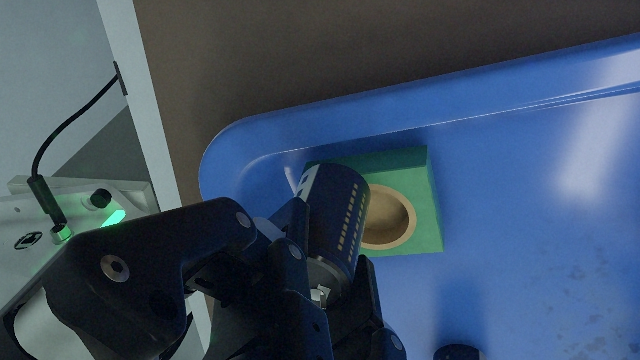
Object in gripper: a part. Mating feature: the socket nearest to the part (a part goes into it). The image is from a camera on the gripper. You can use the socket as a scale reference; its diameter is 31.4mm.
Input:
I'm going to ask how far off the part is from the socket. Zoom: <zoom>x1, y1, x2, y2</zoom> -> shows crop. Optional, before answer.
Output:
<zoom>210, 50, 500, 340</zoom>
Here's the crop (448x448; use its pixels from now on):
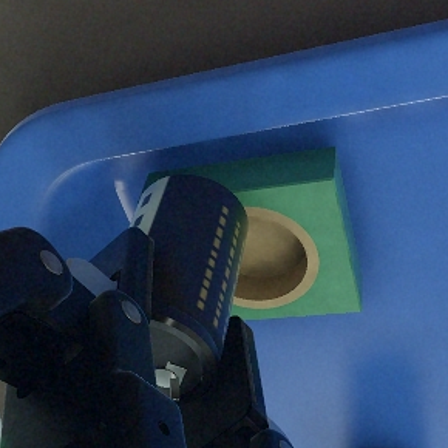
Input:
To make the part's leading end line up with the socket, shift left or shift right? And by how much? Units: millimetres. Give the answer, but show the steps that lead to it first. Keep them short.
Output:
Leading end at (192, 218), socket at (252, 260)
Gap along the axis ≈ 7.5 mm
Pushed straight in, it lands at (197, 202)
Its miss has a component of 66.1 px left
Scale that way ≈ 3.55 px/mm
Offset = 66.1 / 3.55 = 18.6 mm
=> right, 18.6 mm
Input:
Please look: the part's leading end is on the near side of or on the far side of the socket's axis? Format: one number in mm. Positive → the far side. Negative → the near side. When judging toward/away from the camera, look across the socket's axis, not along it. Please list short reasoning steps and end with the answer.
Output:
Leading end at (192, 218), socket at (252, 260)
Gap along the axis ≈ 7.5 mm
Pushed straight in, it lands at (197, 202)
Its miss has a component of 43.6 px to the near side
Scale that way ≈ 2.76 px/mm
Offset = 43.6 / 2.76 = 15.8 mm
=> -15.8
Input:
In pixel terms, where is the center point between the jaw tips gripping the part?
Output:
(162, 302)
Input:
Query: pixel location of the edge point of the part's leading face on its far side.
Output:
(185, 259)
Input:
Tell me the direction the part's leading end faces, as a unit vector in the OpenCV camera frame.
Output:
[0.21, -0.59, 0.78]
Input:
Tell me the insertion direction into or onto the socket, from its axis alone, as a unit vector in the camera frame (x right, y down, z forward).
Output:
[0.20, -0.58, 0.79]
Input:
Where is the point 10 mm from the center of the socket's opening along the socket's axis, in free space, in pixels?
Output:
(248, 282)
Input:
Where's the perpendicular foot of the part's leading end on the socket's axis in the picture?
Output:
(249, 277)
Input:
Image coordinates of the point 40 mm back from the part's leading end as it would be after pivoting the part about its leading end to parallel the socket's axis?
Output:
(162, 322)
